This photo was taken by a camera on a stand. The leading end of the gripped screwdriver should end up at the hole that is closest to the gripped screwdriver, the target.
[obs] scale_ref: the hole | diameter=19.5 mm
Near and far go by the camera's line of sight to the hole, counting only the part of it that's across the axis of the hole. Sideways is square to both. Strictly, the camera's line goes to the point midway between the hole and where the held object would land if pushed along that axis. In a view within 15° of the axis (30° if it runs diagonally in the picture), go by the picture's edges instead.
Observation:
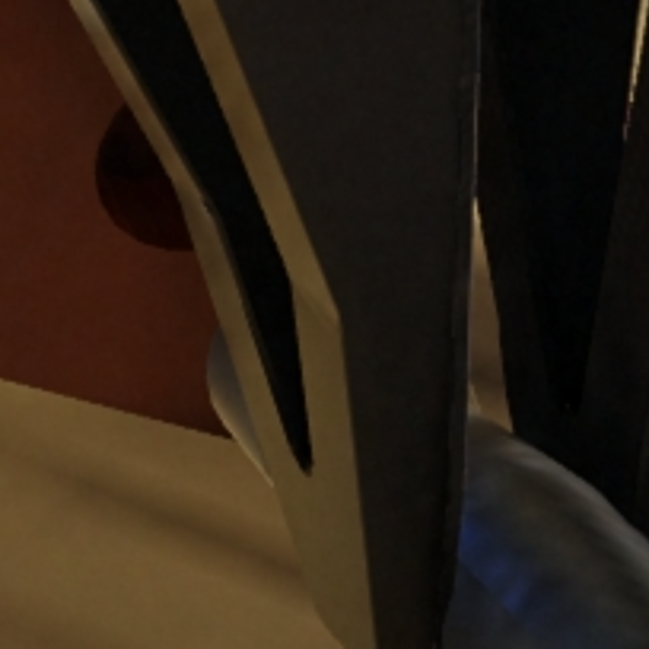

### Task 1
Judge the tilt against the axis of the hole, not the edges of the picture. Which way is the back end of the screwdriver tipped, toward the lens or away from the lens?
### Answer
Toward the lens
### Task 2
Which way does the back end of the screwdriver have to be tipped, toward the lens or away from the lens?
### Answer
Away from the lens
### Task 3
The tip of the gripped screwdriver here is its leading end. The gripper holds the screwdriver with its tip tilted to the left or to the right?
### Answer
The tip is tilted to the left.
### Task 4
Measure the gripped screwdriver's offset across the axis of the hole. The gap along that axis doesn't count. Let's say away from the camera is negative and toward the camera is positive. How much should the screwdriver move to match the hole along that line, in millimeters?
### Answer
+3 mm
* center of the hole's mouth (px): (202,156)
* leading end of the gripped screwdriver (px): (303,358)
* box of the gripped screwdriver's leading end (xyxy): [205, 261, 399, 453]
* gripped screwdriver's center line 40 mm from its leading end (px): (511,568)
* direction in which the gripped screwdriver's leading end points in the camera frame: [-0.29, -0.30, 0.91]
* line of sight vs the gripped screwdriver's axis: 32°
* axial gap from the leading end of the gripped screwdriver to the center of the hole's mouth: 27 mm
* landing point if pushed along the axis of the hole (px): (208,187)
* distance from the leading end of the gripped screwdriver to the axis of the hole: 3 mm
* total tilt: 12°
